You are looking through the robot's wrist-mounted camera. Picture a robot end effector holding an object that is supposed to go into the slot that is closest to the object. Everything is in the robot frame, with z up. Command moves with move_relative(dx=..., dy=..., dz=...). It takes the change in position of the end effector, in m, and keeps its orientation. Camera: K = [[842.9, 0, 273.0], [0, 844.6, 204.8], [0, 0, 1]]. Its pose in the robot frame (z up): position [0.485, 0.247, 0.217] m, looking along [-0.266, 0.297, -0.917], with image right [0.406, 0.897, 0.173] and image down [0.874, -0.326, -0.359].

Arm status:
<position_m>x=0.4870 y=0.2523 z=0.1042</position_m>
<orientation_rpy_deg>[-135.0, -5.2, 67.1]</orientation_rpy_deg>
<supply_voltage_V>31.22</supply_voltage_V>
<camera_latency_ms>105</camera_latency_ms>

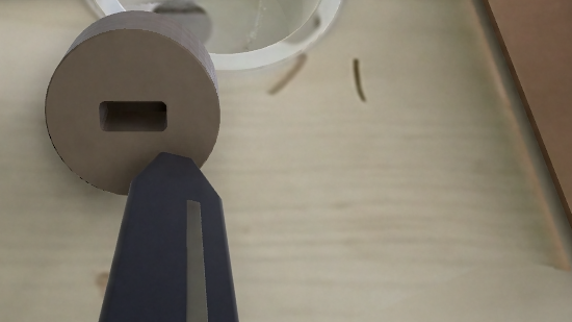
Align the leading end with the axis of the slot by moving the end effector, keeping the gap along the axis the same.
move_relative(dx=-0.0098, dy=-0.0070, dz=0.0052)

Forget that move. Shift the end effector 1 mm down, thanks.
move_relative(dx=0.0000, dy=0.0000, dz=-0.0010)
